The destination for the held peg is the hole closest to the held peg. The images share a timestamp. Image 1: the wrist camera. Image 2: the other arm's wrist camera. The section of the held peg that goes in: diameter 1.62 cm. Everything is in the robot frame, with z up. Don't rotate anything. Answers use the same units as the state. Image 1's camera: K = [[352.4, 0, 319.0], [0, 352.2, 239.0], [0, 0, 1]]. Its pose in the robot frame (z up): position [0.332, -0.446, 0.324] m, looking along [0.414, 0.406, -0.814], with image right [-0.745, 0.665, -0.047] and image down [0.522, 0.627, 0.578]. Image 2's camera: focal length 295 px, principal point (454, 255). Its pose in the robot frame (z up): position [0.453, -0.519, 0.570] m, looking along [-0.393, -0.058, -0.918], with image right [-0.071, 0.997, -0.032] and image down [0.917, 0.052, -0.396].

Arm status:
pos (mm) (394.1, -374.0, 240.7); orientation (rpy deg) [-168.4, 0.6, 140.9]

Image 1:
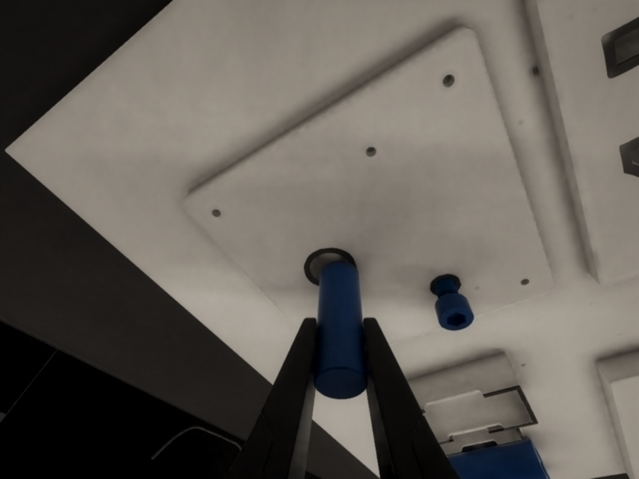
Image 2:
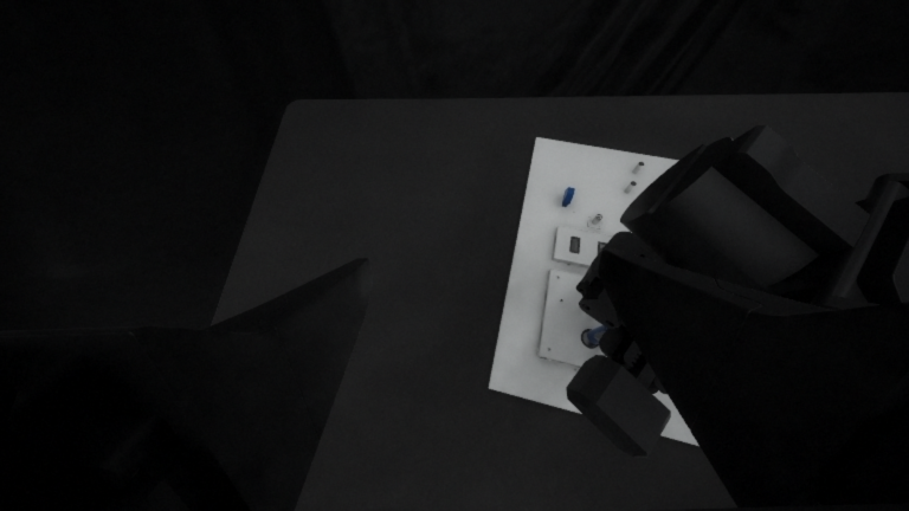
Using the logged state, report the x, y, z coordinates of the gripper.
(394.1, -374.0, 240.7)
